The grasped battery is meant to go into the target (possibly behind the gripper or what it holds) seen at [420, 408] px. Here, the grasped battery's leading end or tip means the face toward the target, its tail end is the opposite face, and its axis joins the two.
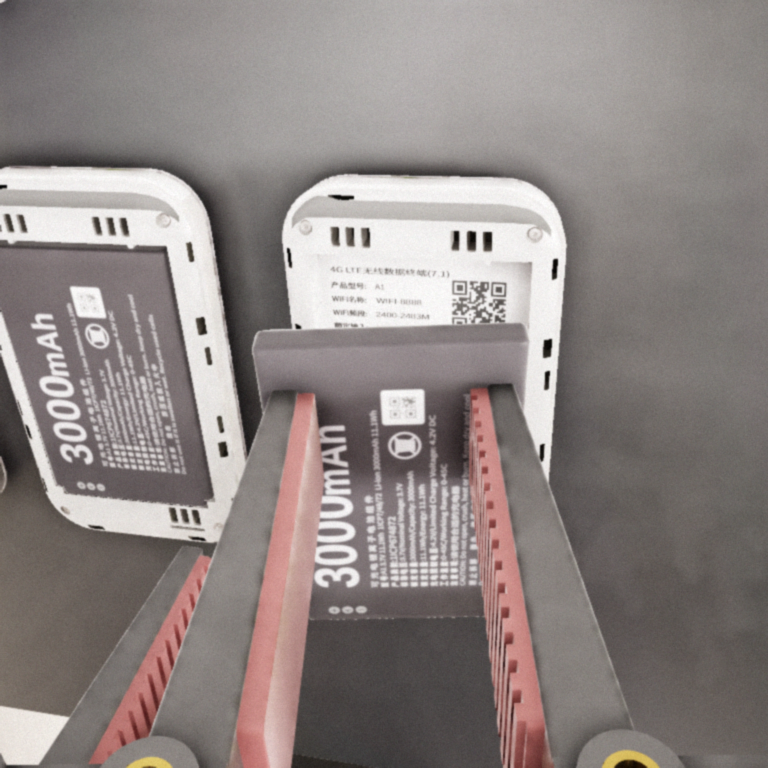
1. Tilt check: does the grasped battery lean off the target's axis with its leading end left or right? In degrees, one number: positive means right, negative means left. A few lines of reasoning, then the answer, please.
Leading end at (396, 478)
10 mm back along its center line: (397, 513)
If it were straight, that would be at (387, 509)
The difference has a component of 10.7 px right
At about 5.07 px/mm, that's 10.7 / 5.07 = 2.1 mm
Its tail end leans asin(2.1 / 10) = 12° that way, so its leading end points left
So: -12
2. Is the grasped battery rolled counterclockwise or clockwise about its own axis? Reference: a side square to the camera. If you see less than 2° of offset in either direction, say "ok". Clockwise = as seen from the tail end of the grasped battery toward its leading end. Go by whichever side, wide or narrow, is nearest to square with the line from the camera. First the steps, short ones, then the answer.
Across its leading end, its midline runs from (280, 481) to (514, 475)
Square to the camera, that would run from (279, 479) to (514, 477)
So it's rolled about 1° counterclockwise
So: ok
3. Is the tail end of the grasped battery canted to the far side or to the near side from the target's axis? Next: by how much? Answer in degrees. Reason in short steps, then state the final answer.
Leading end at (396, 478)
10 mm back along its center line: (397, 513)
If it were straight, that would be at (387, 509)
The difference has a component of 2.1 px to the far side
At about 3.82 px/mm, that's 2.1 / 3.82 = 0.5 mm
Its tail end leans asin(0.5 / 10) = 3° that way, so its leading end points to the near side
So: 3° to the far side
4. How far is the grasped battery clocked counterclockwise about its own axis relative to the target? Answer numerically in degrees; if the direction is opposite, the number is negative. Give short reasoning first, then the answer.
Across its leading end, its midline runs from (280, 481) to (514, 475)
Matched to the target, that would run from (280, 482) to (514, 474)
So it's rolled about 1° clockwise
So: -1
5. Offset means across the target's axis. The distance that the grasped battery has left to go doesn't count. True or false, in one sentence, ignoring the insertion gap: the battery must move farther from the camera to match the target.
True, it must move farther from the camera.
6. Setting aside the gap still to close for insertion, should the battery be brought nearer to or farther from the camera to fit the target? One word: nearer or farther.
farther
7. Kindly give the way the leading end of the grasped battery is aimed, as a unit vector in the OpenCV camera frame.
[0.01, -0.61, 0.80]
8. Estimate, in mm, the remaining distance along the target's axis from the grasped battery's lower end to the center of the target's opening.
31.5 mm
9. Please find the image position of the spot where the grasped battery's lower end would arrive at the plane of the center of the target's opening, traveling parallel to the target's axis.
(421, 398)
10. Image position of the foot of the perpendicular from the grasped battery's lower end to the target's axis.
(395, 489)
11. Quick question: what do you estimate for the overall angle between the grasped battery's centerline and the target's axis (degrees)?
13
